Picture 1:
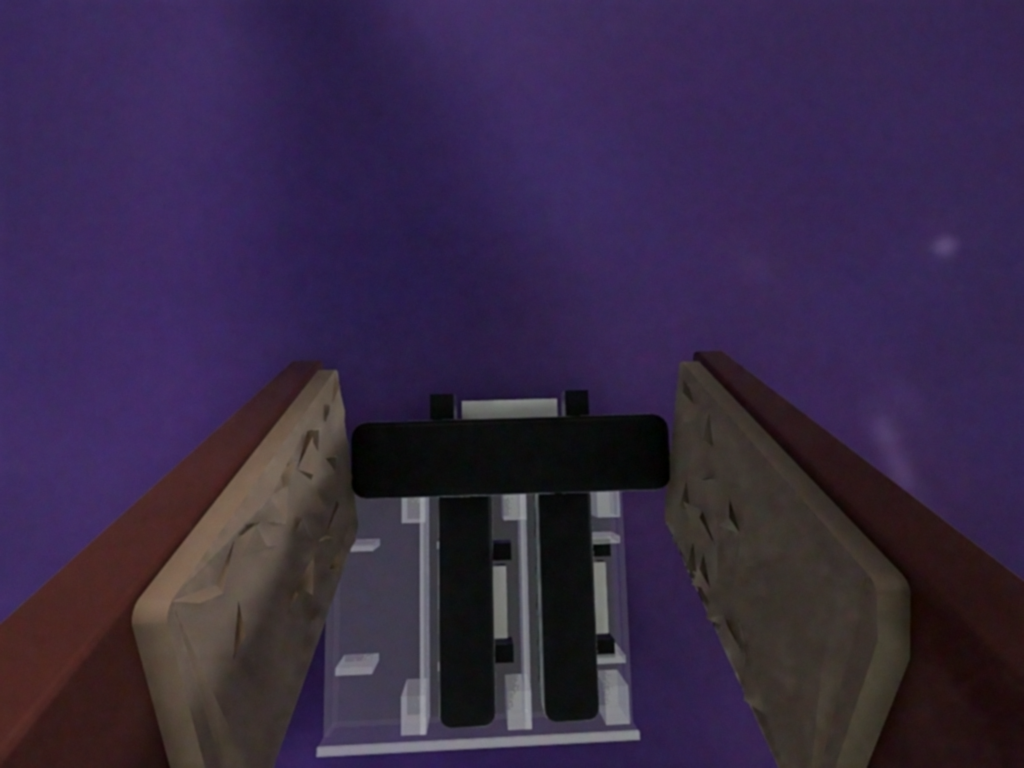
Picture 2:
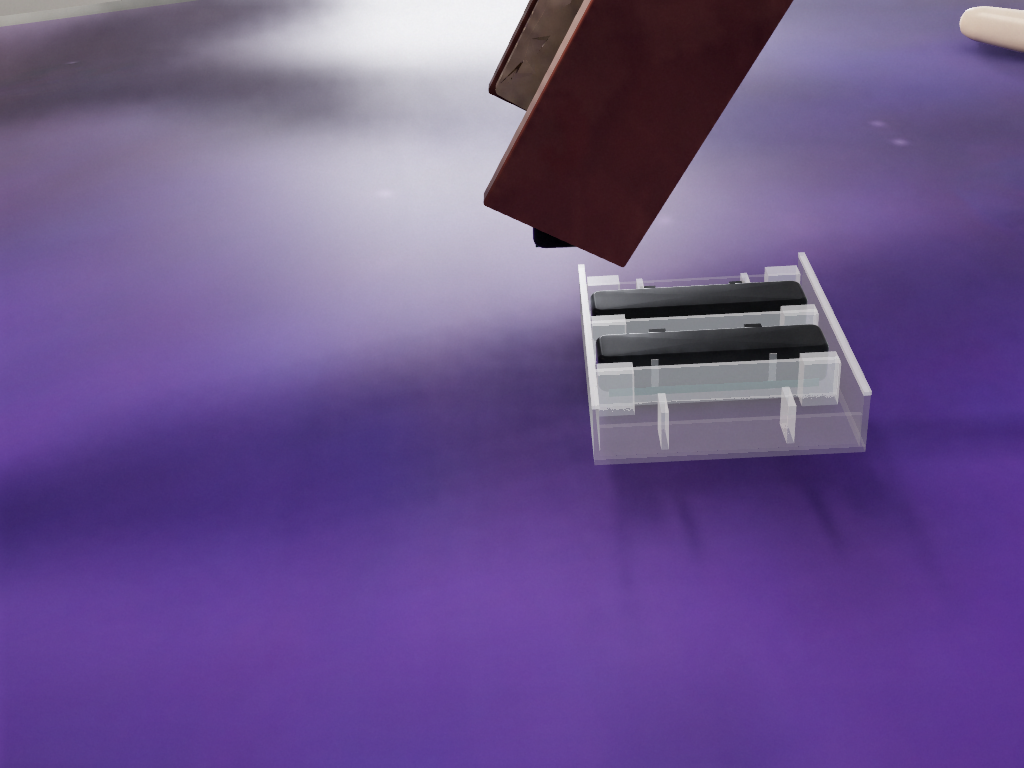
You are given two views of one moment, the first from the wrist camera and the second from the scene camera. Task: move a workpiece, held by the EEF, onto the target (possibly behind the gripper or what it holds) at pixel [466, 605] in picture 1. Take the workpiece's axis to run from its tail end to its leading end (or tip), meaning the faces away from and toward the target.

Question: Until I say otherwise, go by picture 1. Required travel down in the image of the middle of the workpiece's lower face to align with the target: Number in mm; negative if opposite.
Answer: 26.6
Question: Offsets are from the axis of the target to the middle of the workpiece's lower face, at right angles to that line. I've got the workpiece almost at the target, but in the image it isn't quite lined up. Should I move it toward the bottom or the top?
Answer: bottom
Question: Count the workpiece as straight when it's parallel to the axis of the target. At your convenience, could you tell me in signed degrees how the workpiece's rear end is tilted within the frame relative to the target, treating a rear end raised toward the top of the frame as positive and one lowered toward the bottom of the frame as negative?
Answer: -2°
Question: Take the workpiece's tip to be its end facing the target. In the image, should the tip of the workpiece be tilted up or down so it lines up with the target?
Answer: down
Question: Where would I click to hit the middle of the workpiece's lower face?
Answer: (510, 443)
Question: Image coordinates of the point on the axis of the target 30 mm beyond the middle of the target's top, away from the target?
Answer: (462, 664)
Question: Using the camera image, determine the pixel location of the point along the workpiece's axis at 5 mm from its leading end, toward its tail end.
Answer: (510, 443)
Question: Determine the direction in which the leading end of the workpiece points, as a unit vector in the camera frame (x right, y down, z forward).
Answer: [-0.01, 0.11, 0.99]
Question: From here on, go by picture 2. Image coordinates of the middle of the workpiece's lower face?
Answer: (550, 198)
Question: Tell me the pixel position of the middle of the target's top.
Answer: (710, 340)
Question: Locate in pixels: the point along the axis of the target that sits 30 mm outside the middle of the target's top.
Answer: (714, 175)
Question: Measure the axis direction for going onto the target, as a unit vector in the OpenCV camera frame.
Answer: [0.06, 0.86, 0.50]
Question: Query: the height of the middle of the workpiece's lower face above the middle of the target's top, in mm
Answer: 25.0
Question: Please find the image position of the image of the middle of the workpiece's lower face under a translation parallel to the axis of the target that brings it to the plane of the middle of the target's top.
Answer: (557, 330)
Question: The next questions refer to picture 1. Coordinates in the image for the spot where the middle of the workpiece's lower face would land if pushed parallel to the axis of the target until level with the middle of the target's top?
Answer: (502, 448)
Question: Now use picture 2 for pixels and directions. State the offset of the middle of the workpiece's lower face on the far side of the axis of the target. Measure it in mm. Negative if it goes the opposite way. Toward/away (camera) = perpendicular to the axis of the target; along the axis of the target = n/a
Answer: 4.7
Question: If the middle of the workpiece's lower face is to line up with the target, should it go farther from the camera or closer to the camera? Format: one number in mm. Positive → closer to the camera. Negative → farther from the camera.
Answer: 4.7
